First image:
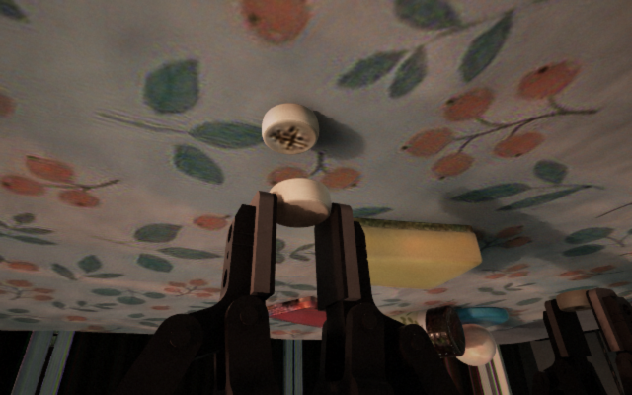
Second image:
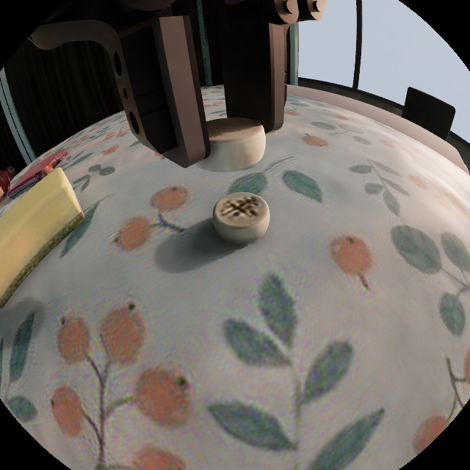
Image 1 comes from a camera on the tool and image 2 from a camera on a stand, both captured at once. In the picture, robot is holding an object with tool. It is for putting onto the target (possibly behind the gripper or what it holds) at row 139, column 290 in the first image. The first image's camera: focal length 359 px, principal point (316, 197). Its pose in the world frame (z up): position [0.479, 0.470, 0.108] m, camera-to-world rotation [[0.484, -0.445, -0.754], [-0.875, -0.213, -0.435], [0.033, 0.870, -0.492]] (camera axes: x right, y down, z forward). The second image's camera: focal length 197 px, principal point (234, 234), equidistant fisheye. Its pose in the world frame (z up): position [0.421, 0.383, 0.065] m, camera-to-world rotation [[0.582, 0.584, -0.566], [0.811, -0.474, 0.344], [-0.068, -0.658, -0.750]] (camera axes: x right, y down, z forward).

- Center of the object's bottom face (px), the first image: (299, 192)
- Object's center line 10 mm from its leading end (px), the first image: (299, 215)
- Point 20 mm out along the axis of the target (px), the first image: (290, 178)
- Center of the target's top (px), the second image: (240, 207)
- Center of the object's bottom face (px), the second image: (227, 155)
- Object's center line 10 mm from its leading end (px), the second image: (224, 127)
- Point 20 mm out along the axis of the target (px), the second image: (237, 165)
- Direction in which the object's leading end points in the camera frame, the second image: [0.07, 0.64, 0.76]
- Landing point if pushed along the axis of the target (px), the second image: (233, 211)
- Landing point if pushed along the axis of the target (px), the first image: (298, 141)
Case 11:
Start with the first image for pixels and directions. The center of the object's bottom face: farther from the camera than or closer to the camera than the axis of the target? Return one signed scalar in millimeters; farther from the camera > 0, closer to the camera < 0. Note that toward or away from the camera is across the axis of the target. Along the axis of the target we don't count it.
1.7
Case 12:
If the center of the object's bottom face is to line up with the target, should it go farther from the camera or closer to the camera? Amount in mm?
Closer, 1.7 mm
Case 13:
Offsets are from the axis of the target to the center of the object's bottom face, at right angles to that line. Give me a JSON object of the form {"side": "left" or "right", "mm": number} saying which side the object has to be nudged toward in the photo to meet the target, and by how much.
{"side": "left", "mm": 3.5}
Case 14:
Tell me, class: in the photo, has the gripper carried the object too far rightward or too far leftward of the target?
It has carried it too far rightward.
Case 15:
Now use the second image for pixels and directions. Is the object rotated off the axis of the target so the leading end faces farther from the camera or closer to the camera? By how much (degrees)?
Farther, 1 deg
